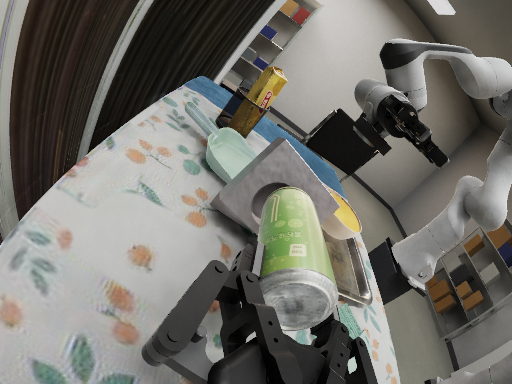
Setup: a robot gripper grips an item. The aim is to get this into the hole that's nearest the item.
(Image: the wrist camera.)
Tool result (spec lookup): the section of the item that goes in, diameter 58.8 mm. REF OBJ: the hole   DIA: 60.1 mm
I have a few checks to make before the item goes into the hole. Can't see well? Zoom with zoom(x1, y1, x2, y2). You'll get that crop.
zoom(240, 120, 440, 320)
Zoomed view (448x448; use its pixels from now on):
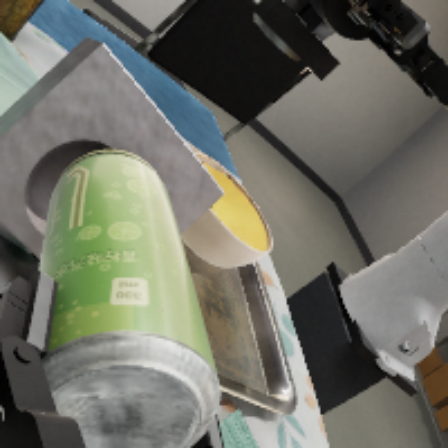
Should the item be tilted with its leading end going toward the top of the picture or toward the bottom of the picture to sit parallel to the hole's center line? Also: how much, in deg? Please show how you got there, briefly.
Leading end at [109, 201]
50 mm back along its center line: [112, 252]
If it were straight, that would be at [141, 245]
The difference has a component of 6.4 px toward the bottom of the picture
At about 2.14 px/mm, that's 6.4 / 2.14 = 3.0 mm
Its tail end leans asin(3.0 / 50) = 3° that way, so its leading end points toward the top of the picture
Answer: down, 3°
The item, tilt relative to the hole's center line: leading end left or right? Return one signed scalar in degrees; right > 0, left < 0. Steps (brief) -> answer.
Leading end at [109, 201]
50 mm back along its center line: [112, 252]
If it were straight, that would be at [141, 245]
The difference has a component of 27.9 px left
At about 2.28 px/mm, that's 27.9 / 2.28 = 12.2 mm
Its tail end leans asin(12.2 / 50) = 14° that way, so its leading end points right
Answer: +14
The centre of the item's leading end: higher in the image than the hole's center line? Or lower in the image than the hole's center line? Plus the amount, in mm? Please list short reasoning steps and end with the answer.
Leading end at [109, 201], hole at [80, 194]
Gap along the axis ≈ 21.6 mm
Pushed straight in, it lands at [98, 186]
Its miss has a component of 6.4 px toward the top of the picture
Scale that way ≈ 1.75 px/mm
Offset = 6.4 / 1.75 = 3.7 mm
Answer: higher, 3.7 mm
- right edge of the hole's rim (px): [133, 190]
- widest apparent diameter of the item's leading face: 110 px
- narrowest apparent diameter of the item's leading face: 100 px
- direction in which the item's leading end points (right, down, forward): [0.10, -0.36, 0.93]
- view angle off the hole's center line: 25°
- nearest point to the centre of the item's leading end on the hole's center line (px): [90, 209]
